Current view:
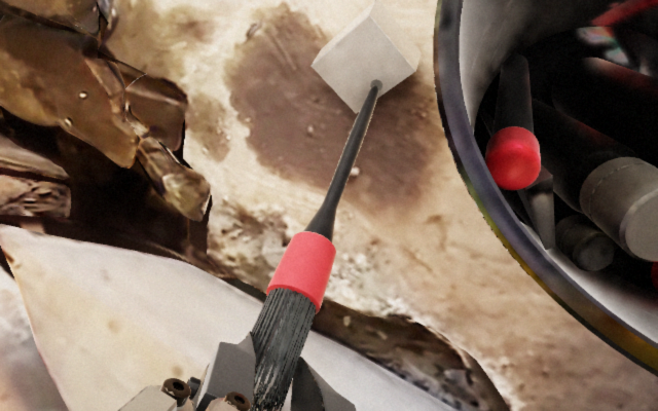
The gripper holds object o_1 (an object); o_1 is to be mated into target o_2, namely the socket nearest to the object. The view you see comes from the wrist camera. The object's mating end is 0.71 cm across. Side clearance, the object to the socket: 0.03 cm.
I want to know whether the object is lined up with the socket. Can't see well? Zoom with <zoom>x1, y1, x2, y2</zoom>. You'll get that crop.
<zoom>340, 40, 450, 150</zoom>
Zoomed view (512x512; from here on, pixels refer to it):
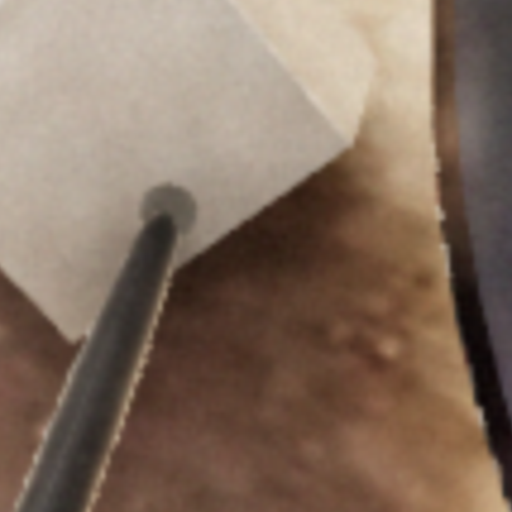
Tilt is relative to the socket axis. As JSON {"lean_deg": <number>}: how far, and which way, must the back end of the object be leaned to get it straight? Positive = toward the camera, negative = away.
{"lean_deg": 4}
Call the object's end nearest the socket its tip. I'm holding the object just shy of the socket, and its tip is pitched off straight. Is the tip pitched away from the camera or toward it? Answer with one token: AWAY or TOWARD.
TOWARD
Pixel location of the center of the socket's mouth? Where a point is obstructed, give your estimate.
(168, 211)
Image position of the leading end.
(164, 223)
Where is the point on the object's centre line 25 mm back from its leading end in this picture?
(120, 336)
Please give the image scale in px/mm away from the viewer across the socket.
7.0
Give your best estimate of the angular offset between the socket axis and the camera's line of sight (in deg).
30
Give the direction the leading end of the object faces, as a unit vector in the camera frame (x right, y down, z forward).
[0.28, -0.72, 0.63]
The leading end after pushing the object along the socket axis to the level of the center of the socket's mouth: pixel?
(164, 222)
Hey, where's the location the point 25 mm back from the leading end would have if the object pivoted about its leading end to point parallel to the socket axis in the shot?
(125, 324)
